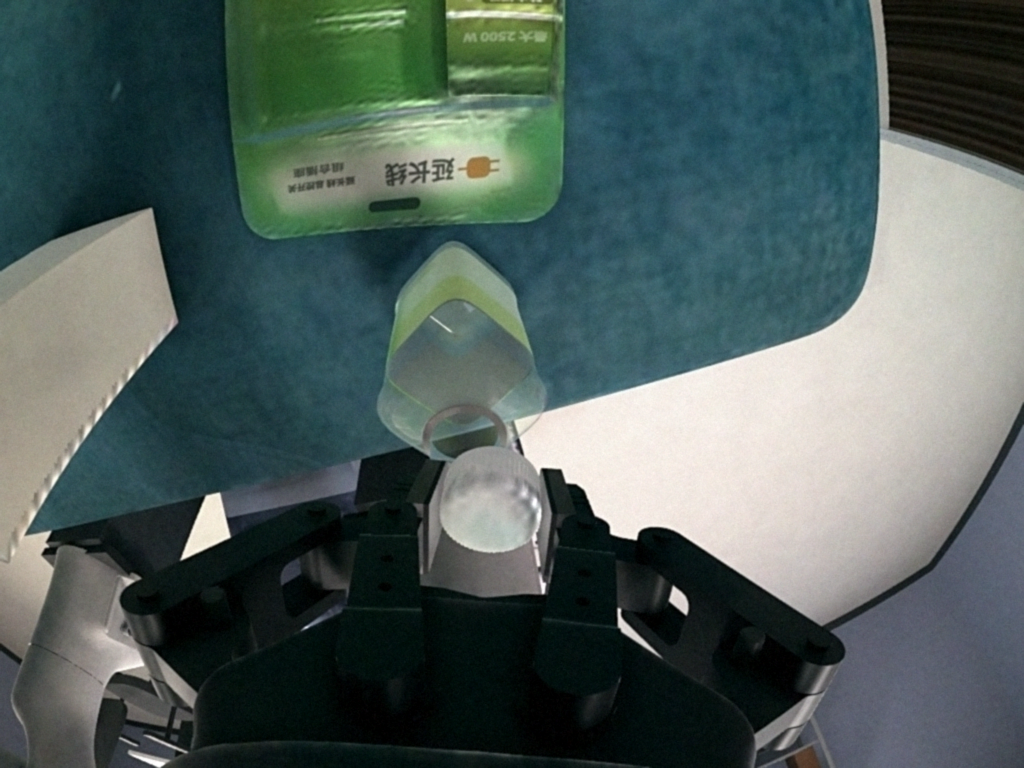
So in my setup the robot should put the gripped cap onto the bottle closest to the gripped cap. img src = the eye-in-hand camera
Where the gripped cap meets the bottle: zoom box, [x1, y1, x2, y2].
[380, 350, 620, 590]
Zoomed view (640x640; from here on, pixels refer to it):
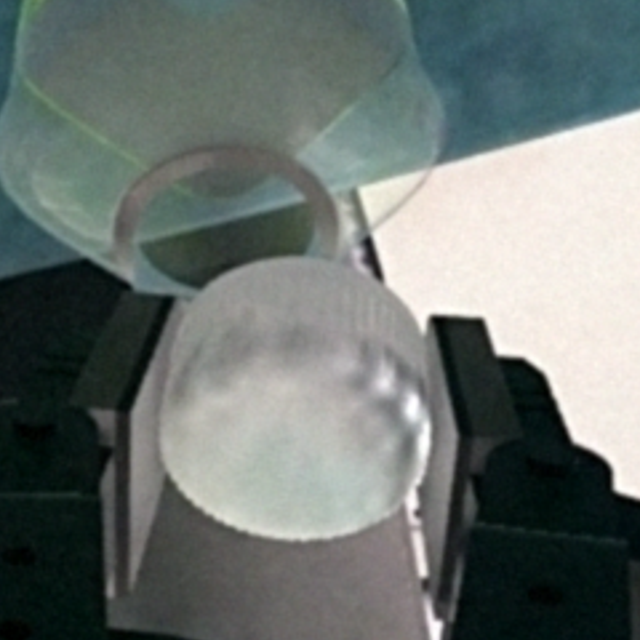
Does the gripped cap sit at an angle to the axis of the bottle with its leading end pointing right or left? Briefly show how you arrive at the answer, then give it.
Leading end at (300, 358)
10 mm back along its center line: (296, 411)
If it were straight, that would be at (308, 417)
The difference has a component of 11.6 px left
At about 8.3 px/mm, that's 11.6 / 8.3 = 1.4 mm
Its rear end leans asin(1.4 / 10) = 8° that way, so its leading end points right
=> Right
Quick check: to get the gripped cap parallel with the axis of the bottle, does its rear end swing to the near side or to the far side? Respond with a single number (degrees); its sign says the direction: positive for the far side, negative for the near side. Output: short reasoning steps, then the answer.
If it were straight, the gripped cap would be seen about 47° from end-on
It's seen about 39° from end-on
Its rear end leans 47 - 39 = 8° to the near side, so its leading end points to the far side
=> +8
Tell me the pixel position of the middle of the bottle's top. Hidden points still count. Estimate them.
(226, 240)
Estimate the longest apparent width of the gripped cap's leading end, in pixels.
252 px
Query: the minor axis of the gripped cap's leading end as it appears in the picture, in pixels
193 px
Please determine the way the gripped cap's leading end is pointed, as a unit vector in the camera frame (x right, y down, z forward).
[0.02, -0.45, 0.89]
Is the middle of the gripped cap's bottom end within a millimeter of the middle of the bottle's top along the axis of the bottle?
No
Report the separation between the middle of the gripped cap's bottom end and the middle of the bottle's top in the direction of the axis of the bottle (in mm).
23.5 mm
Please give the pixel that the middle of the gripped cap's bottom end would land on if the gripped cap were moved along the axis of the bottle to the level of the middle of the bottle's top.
(284, 238)
